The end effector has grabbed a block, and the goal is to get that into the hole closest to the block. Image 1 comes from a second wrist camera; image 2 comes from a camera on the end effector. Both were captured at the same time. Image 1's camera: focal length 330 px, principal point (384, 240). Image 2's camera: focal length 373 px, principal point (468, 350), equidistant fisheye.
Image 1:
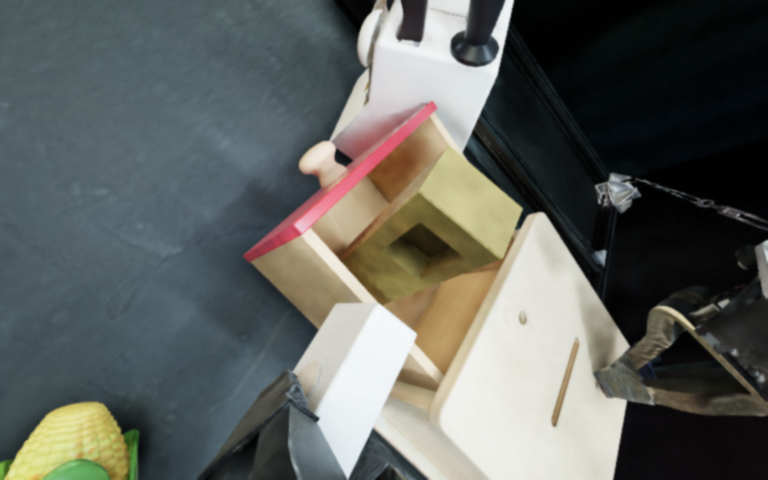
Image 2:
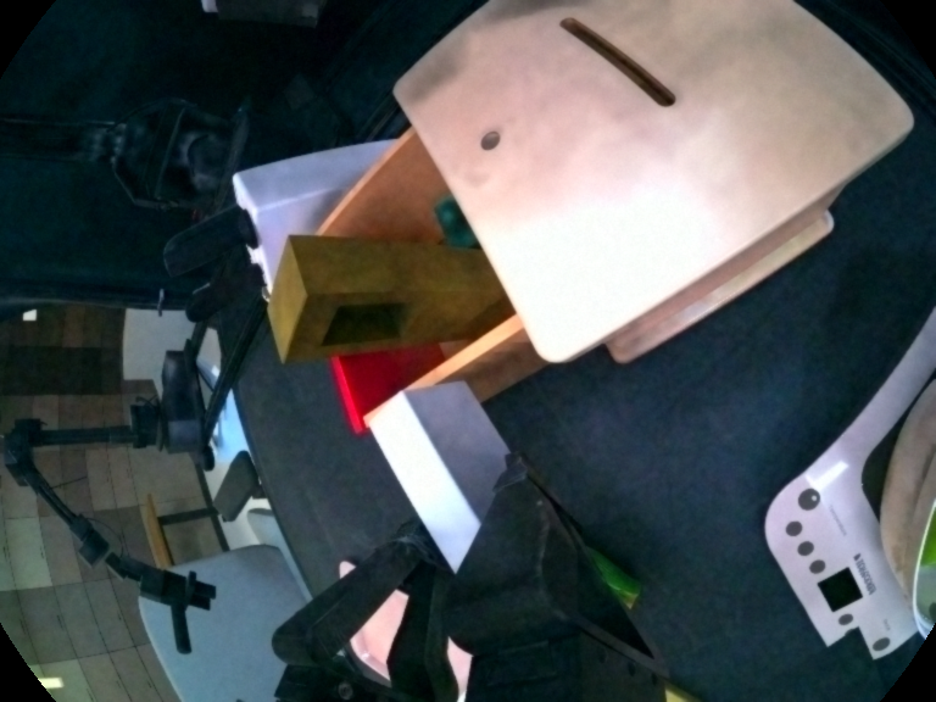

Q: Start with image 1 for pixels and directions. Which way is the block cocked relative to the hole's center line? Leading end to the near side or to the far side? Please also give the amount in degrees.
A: 3° to the near side
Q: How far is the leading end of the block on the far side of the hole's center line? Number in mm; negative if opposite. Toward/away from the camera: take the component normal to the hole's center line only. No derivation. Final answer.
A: 4
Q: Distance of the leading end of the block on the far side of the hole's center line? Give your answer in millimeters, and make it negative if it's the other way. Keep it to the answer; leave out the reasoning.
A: 4
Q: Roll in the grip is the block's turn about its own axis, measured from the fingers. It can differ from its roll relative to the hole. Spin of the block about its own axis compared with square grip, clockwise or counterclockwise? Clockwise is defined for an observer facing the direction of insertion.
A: counterclockwise
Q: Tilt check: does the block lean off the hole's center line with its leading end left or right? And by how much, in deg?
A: 1° left
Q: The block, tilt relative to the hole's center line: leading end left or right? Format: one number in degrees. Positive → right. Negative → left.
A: -1
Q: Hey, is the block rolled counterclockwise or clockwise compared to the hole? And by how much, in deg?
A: 12° clockwise
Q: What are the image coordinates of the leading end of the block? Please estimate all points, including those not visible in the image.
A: (373, 316)
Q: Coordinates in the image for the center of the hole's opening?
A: (418, 254)
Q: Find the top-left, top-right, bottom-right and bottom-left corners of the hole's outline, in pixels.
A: (380, 251), (419, 221), (465, 258), (418, 280)
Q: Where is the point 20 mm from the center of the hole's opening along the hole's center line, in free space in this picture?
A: (398, 290)
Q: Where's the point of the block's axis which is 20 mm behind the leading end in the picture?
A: (348, 361)
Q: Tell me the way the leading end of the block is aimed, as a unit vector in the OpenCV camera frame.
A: [0.47, -0.76, 0.45]
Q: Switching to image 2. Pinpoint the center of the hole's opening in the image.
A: (374, 323)
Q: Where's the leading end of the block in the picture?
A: (418, 400)
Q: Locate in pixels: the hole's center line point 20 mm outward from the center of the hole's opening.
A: (394, 366)
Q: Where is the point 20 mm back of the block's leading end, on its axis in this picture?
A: (446, 447)
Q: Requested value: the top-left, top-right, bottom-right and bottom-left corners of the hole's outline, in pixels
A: (339, 305), (428, 301), (402, 337), (320, 346)
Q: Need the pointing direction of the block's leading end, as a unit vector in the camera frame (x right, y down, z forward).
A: [-0.52, -0.79, 0.32]
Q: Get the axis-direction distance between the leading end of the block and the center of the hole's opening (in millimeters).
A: 34
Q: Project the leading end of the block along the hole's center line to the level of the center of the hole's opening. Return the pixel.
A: (382, 326)
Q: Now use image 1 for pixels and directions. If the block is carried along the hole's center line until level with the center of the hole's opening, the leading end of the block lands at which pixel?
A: (410, 254)
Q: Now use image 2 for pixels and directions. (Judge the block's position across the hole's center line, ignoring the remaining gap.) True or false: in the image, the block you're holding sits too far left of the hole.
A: False
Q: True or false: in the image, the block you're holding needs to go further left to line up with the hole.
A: True
